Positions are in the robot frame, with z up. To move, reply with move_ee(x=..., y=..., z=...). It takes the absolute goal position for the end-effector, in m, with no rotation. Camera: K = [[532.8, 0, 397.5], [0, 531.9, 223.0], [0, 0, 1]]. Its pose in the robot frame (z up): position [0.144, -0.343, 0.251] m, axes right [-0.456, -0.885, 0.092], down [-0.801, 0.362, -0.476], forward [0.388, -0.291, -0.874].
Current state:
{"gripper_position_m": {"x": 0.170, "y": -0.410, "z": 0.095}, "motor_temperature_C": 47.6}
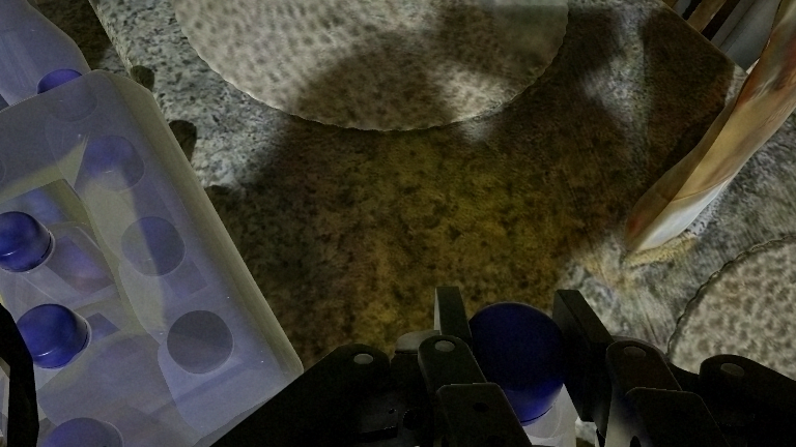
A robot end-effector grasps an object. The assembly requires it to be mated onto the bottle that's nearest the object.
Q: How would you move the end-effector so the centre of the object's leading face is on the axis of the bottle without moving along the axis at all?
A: move_ee(x=0.162, y=-0.419, z=0.095)

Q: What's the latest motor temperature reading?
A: 47.6 C
